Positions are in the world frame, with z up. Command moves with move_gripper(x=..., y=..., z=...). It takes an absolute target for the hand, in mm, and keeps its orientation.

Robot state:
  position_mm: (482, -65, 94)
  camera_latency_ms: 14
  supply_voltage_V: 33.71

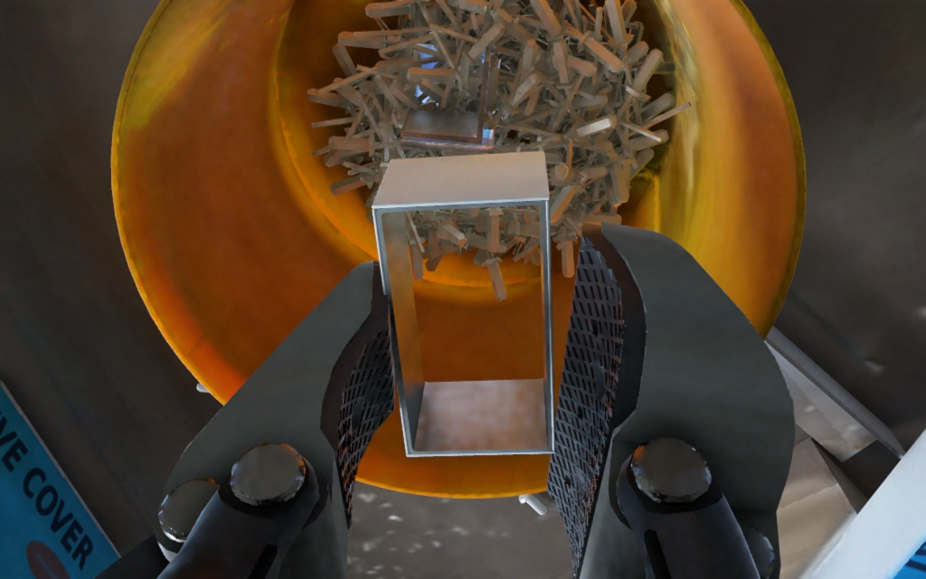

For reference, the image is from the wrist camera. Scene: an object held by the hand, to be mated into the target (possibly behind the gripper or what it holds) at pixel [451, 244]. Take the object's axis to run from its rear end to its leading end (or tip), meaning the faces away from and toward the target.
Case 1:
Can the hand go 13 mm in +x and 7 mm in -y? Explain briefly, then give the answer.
Now at (482, -65, 94)
Move by (13, -7, 0)
x: 482 + 13 = 495
y: -65 - 7 = -72
z: 94 + 0 = 94
Final answer: move_gripper(x=495, y=-72, z=94)
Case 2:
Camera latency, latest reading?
14 ms
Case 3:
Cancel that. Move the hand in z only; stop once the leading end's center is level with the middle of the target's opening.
move_gripper(x=482, y=-65, z=93)
